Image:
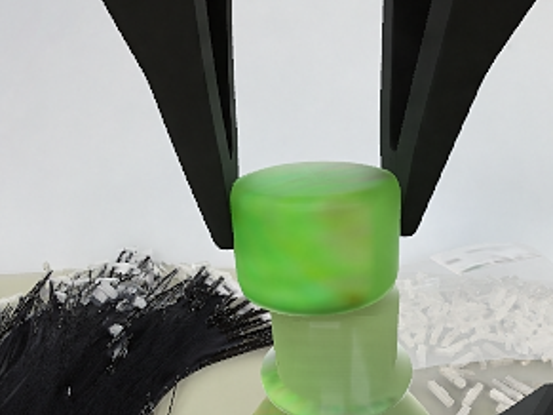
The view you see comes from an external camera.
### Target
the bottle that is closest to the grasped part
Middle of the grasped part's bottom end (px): (318, 275)
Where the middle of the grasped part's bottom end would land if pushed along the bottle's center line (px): (318, 284)
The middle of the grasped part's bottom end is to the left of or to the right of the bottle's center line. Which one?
Left
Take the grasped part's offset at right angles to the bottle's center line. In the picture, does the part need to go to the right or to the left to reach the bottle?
It needs to go to the right.
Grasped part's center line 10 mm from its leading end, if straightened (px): (317, 225)
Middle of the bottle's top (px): (334, 292)
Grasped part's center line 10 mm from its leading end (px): (316, 225)
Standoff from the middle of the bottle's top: 1.9 mm
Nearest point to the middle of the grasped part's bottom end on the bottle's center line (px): (334, 283)
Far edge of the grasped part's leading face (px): (318, 244)
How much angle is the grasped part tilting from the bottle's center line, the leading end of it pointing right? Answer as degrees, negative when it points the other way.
1
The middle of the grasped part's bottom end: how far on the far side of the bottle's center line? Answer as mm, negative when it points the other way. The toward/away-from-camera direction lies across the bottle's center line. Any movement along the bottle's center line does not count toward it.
3.4
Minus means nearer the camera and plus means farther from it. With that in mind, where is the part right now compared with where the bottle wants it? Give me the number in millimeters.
+3.4 mm
